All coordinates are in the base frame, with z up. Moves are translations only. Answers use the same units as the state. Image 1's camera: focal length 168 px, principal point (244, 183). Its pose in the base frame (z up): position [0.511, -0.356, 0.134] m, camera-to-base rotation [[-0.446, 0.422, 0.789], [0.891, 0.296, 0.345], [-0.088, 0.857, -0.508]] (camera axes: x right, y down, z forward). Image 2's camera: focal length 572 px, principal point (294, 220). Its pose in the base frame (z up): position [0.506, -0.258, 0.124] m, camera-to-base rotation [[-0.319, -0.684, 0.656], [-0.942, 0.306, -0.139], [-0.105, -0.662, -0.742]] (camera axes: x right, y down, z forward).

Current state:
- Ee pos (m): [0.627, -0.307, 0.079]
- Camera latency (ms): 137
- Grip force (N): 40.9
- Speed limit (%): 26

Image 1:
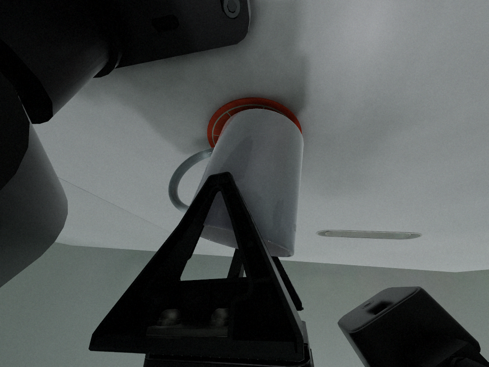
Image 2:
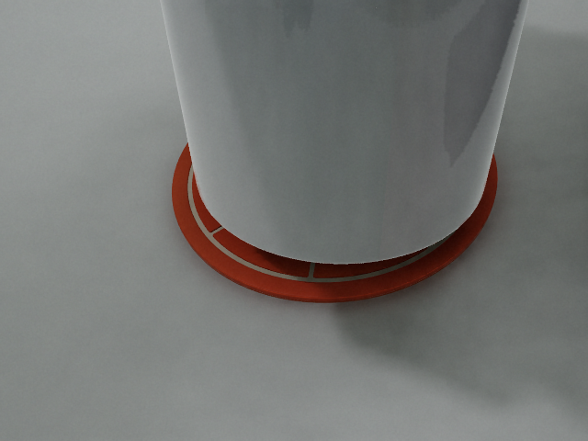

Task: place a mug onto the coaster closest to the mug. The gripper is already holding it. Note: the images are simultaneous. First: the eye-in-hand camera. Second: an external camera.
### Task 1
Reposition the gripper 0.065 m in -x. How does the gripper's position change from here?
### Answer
[-0.065, 0.000, 0.000]
